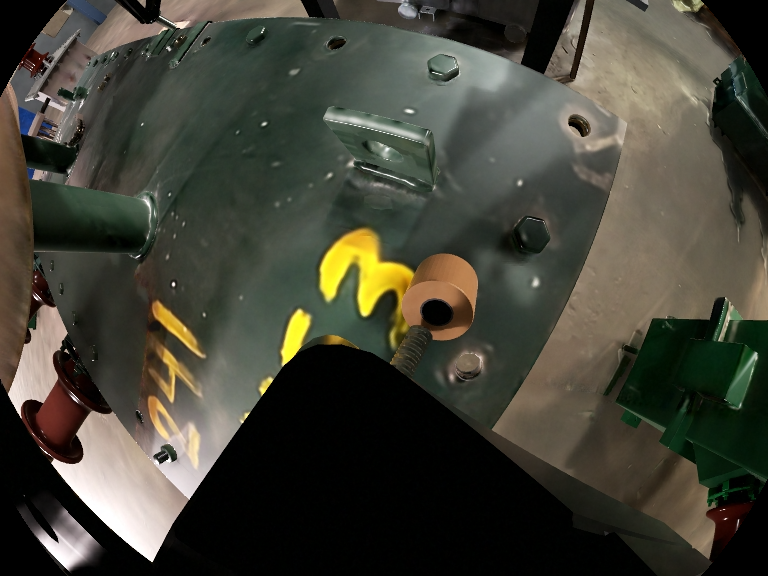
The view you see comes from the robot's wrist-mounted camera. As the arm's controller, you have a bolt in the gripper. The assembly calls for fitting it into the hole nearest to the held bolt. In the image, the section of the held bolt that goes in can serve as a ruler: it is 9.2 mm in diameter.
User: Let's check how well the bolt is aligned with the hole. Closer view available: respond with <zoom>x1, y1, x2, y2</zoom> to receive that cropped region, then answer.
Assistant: <zoom>370, 260, 490, 380</zoom>
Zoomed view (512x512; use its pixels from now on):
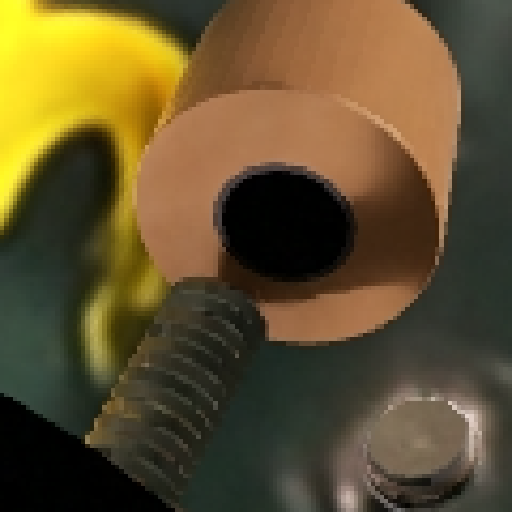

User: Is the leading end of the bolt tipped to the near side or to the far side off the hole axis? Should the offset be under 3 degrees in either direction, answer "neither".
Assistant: Near side

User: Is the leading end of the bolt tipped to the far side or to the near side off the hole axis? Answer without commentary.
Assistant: Near side

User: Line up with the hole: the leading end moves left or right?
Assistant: Right

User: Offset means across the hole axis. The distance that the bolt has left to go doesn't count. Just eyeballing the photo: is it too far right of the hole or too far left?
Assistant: It's too far left.

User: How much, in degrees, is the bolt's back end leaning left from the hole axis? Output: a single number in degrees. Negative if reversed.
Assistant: 7.3

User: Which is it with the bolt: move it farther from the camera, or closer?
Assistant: Move it closer to the camera, 7.4 mm.

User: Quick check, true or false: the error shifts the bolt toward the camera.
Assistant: False
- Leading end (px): (221, 305)
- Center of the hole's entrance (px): (284, 224)
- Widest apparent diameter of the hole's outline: 127 px
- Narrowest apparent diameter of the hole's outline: 101 px
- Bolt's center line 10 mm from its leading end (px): (171, 398)
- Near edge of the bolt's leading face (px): (228, 278)
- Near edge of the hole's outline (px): (301, 174)
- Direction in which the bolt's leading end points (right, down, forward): [0.47, -0.70, 0.53]
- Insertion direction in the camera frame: [0.33, -0.52, 0.79]
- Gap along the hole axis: 4.1 mm
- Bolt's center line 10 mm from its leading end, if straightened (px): (193, 383)
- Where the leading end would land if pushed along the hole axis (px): (232, 276)
